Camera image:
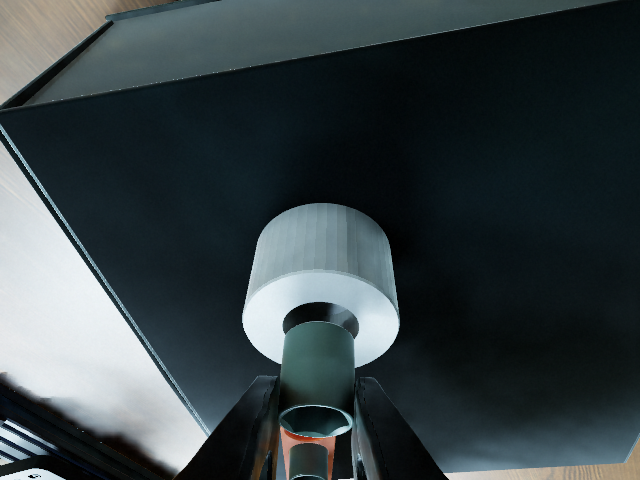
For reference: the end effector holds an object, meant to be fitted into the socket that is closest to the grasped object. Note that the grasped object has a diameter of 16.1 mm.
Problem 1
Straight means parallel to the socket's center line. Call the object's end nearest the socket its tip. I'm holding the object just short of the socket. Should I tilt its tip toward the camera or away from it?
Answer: Away from the camera.
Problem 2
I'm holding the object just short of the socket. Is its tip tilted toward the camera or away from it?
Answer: Toward the camera.
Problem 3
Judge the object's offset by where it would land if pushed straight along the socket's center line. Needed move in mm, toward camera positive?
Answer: -0.8 mm
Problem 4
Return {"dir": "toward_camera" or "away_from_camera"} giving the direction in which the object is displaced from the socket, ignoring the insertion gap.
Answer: {"dir": "toward_camera"}
